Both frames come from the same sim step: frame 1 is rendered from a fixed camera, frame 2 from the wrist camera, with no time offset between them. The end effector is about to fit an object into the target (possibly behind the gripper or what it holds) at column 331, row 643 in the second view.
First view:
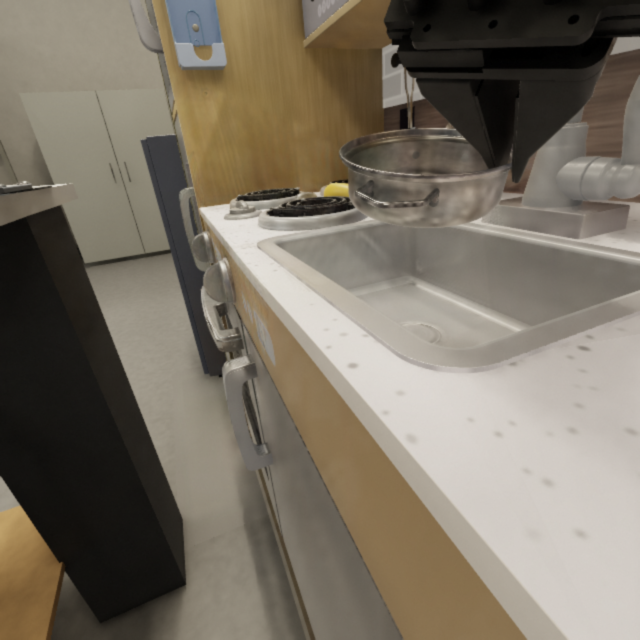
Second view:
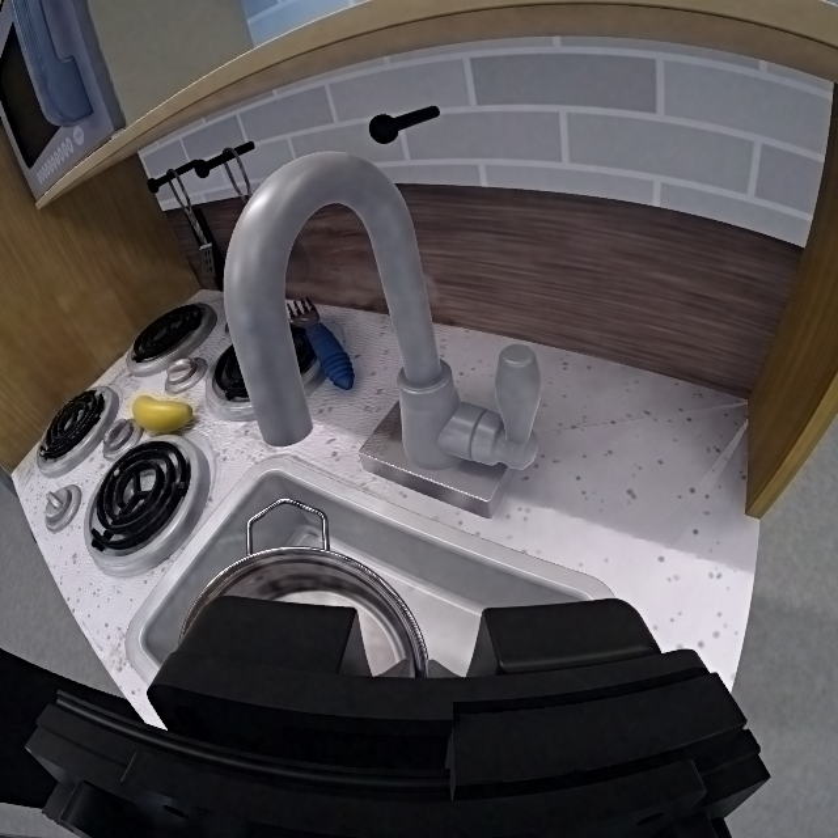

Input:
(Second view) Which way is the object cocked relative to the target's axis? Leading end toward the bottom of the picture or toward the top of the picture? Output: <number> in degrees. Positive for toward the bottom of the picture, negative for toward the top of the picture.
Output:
-5

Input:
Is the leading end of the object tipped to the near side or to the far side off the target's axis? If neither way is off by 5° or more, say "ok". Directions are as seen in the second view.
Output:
far side

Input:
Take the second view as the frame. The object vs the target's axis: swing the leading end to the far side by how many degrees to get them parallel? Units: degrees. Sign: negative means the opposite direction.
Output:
-13

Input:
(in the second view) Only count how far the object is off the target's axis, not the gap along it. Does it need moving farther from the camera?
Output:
Yes.

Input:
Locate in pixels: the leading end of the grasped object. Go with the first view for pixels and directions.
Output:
(420,201)

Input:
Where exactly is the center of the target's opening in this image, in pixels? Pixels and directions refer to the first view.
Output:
(421,250)

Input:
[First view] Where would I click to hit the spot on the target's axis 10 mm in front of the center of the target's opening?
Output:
(422,236)

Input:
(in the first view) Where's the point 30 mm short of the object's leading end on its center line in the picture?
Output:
(426,149)

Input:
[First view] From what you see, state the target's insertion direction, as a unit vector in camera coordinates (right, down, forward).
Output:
[0.09, 0.90, 0.43]

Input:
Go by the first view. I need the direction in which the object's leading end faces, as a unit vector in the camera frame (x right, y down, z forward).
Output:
[0.06, 0.77, 0.63]

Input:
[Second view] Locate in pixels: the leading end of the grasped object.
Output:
(312,671)

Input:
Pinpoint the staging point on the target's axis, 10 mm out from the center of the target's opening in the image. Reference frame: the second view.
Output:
(324,639)

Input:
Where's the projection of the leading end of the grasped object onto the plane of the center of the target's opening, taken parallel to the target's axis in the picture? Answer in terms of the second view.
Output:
(341,683)

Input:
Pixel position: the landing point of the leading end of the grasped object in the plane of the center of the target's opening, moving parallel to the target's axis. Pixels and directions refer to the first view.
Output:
(418,260)
